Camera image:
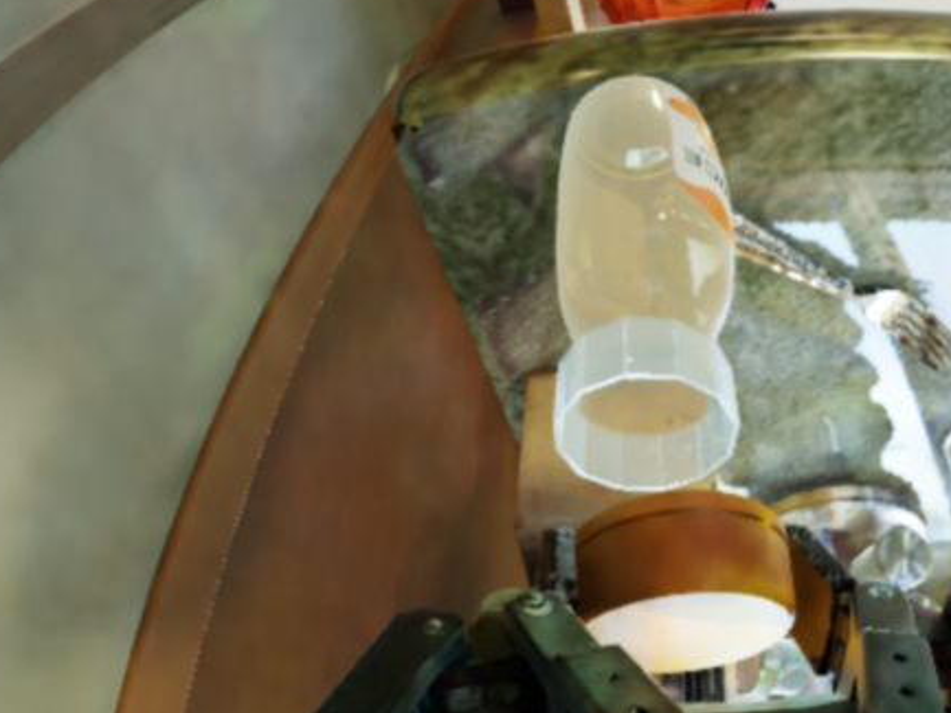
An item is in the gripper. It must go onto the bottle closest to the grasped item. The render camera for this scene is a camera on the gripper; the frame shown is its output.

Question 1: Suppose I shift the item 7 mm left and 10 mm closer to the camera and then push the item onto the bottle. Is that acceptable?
Not yet. Swing the item's tail end 3° left, pivoting on its leading end. Then make that move, and push it straight on.
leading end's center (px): (676,548)
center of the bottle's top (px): (645,438)
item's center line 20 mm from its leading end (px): (684,623)
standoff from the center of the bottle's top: 27 mm
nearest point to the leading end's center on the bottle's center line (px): (648,527)
